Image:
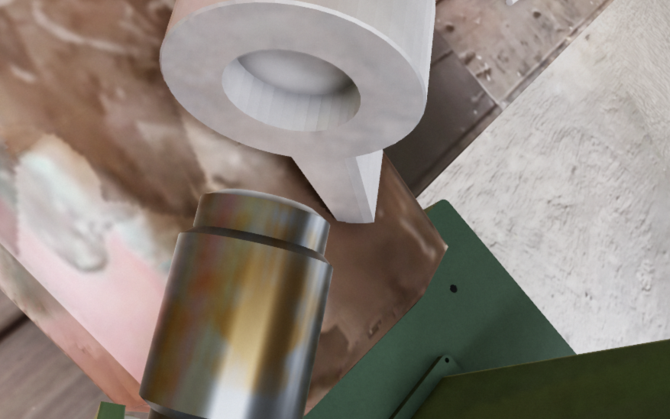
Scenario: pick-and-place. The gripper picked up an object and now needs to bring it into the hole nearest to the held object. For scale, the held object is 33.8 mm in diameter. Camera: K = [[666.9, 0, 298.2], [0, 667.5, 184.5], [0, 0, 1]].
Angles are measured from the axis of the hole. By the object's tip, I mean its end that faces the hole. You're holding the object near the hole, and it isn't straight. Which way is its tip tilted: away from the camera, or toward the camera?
toward

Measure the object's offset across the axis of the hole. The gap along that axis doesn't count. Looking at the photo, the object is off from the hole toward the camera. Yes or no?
Yes
